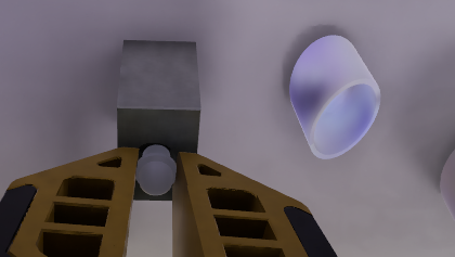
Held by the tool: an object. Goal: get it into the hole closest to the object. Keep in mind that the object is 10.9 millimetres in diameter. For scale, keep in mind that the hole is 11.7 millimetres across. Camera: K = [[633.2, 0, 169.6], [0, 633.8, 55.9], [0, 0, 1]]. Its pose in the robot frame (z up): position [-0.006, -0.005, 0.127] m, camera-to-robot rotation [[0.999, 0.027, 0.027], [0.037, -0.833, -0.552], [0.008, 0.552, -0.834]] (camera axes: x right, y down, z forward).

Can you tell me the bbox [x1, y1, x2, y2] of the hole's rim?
[131, 143, 175, 175]
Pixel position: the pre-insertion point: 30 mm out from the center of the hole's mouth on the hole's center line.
(152, 250)
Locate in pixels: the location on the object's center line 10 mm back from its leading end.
(155, 179)
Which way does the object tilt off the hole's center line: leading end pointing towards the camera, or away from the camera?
Away
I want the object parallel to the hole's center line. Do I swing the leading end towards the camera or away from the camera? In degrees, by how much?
7° towards
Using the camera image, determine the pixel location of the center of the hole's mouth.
(153, 159)
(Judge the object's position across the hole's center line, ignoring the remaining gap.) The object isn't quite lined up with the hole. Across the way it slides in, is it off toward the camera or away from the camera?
toward
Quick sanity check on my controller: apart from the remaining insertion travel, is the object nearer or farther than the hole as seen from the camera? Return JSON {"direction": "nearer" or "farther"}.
{"direction": "nearer"}
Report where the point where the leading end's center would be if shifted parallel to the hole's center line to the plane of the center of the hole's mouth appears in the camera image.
(156, 154)
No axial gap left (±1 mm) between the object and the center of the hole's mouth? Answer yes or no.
Yes
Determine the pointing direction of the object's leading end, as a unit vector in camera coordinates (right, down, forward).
[-0.01, -0.45, 0.89]
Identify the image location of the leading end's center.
(156, 156)
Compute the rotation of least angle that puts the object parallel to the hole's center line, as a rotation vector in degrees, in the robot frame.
[7, 0, 0]
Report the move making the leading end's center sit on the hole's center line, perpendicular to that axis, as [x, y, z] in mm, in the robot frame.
[-0.7, -1.7, 0.0]
